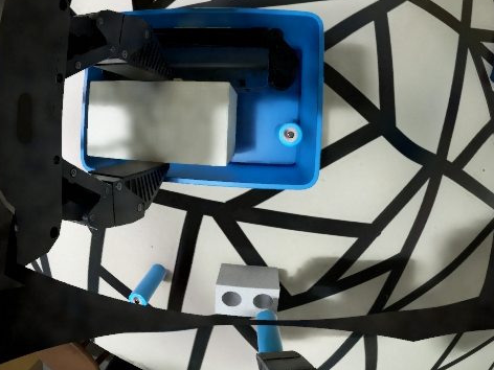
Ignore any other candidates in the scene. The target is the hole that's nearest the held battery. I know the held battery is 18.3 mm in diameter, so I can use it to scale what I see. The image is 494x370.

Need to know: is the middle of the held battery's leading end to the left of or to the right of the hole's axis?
Right
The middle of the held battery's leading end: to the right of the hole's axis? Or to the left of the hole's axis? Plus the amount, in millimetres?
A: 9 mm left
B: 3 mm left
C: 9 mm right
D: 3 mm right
D
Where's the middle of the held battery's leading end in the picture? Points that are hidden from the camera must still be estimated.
(266, 317)
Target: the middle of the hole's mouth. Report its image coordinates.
(262, 301)
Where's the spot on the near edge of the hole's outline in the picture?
(262, 293)
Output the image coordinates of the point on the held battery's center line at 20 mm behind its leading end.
(268, 331)
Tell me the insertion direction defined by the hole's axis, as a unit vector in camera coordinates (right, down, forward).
[0.00, 0.01, 1.00]
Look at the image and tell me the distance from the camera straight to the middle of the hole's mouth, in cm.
29.0 cm
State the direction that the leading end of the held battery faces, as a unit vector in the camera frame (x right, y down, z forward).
[-0.06, 0.01, 1.00]
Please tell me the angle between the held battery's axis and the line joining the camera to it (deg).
40 degrees
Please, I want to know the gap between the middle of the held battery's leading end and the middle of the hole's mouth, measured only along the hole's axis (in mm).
26 mm
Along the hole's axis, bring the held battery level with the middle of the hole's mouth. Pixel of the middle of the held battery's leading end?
(265, 301)
